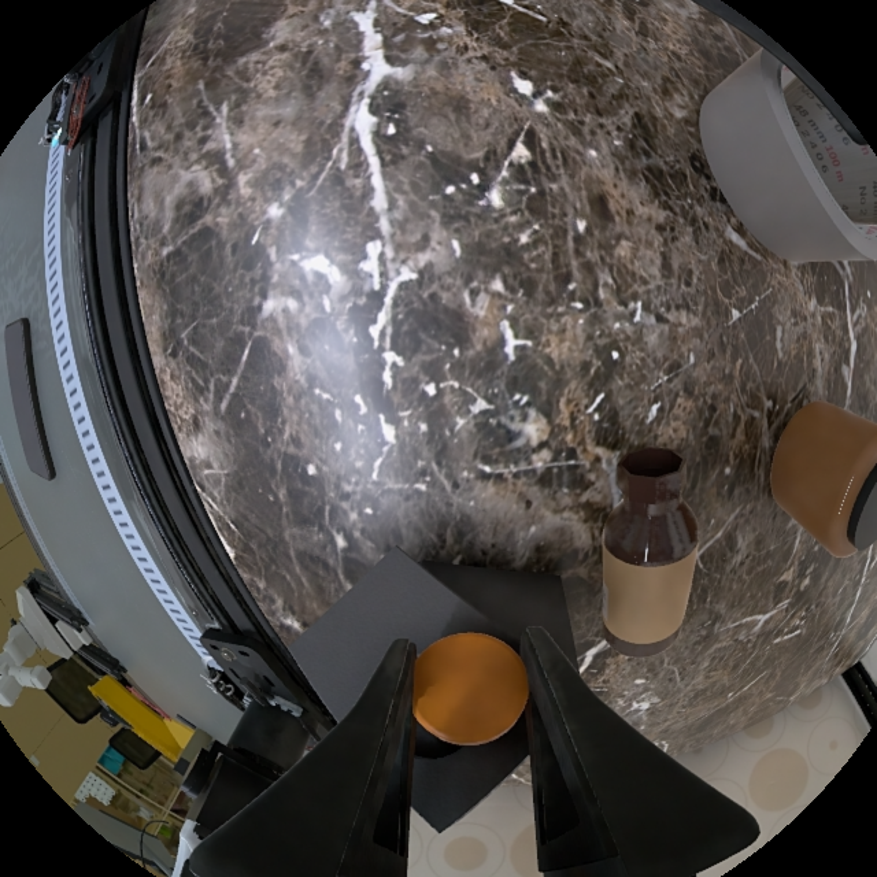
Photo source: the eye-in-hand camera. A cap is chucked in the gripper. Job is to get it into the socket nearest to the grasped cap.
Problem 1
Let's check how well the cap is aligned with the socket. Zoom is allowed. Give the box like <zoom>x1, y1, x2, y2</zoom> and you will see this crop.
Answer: <zoom>290, 527, 640, 877</zoom>
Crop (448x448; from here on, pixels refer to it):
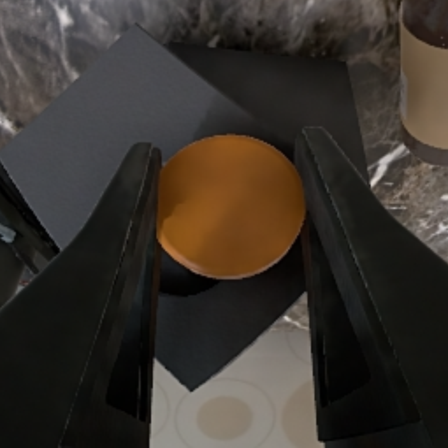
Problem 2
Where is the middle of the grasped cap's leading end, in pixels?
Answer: (229, 213)
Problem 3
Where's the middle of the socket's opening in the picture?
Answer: (172, 228)
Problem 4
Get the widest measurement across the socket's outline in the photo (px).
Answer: 143 px
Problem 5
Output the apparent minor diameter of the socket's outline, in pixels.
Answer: 135 px
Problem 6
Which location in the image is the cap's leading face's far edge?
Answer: (165, 190)
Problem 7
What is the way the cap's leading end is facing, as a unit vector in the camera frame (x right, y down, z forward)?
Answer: [0.11, 0.79, 0.61]
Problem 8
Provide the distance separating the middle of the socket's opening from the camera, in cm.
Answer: 12.3 cm
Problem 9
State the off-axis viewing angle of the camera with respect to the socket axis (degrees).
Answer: 20.5°
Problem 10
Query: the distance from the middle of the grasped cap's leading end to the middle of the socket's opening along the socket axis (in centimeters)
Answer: 0.4 cm
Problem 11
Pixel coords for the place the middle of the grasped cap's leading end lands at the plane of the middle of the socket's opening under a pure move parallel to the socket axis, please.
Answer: (232, 215)
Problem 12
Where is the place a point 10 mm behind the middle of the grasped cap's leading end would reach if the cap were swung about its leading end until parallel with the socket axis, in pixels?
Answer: (218, 208)
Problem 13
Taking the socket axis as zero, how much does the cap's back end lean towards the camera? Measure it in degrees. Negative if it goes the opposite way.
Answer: 8.9
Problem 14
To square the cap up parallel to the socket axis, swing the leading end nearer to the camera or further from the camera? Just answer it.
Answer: nearer
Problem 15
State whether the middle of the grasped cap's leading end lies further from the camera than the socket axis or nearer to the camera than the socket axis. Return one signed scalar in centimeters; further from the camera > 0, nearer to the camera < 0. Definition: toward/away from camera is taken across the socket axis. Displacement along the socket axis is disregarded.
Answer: -1.3
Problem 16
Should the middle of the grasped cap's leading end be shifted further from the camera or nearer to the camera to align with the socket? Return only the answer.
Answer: further
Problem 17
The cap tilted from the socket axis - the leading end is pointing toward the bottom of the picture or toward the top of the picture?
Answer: down
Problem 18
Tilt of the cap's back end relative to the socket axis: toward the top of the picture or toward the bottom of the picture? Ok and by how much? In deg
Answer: up, 8.0°
